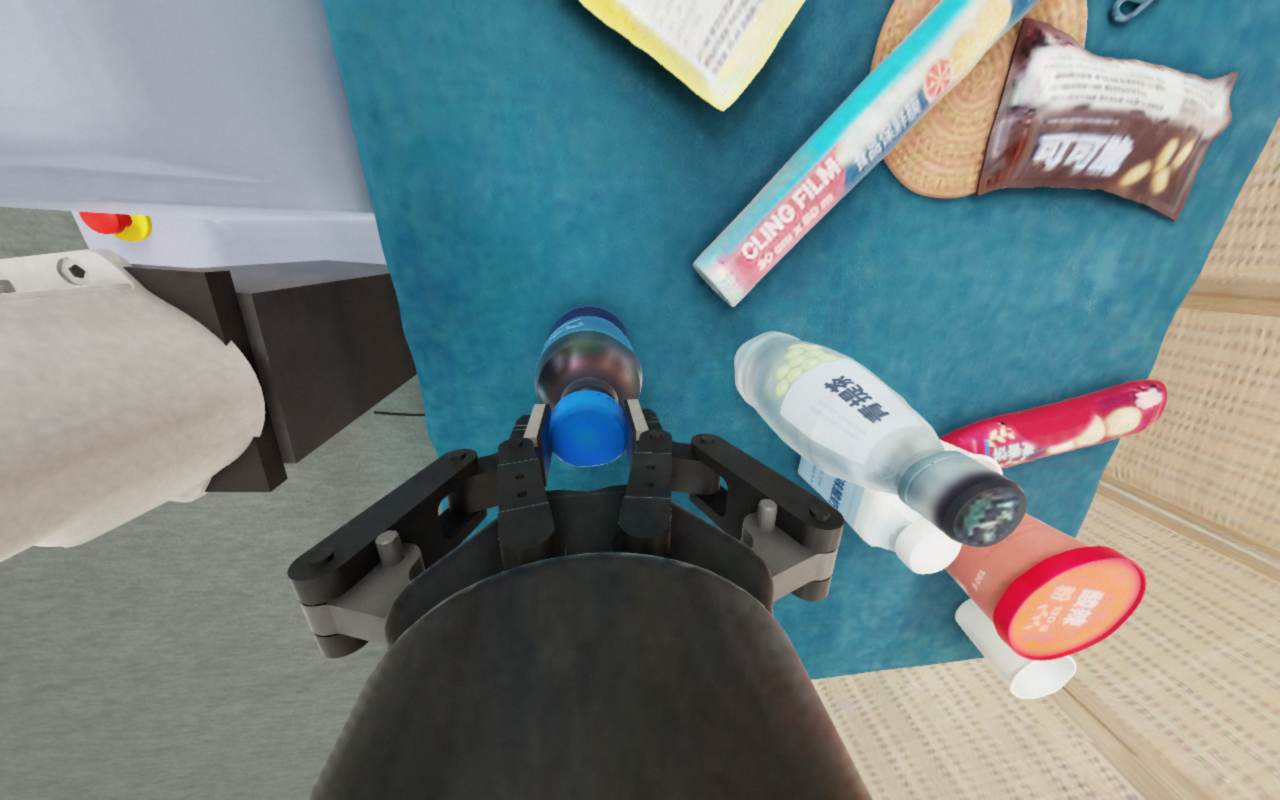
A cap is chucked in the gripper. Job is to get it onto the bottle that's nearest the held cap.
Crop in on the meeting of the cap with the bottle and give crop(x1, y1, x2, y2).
crop(500, 330, 630, 460)
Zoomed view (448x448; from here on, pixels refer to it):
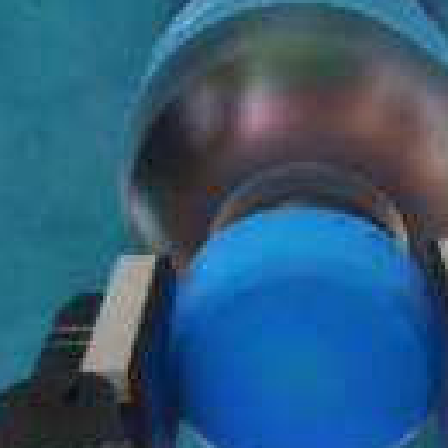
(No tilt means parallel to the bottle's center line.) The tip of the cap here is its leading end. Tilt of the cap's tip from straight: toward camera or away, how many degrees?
Toward, 7°
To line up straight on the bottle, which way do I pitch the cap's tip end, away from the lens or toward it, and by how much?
Away from the lens, 7°
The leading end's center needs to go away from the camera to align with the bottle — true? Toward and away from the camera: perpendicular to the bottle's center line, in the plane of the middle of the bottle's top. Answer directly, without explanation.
No
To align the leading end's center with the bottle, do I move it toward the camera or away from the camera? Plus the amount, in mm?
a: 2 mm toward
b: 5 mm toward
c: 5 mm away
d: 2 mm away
a
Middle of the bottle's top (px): x=307, y=289
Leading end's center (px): x=303, y=320
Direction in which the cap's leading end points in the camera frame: [-0.11, -0.47, 0.88]
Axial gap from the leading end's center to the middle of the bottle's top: 6 mm
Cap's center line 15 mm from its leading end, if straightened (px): x=302, y=371
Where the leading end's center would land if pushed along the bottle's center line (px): x=304, y=302
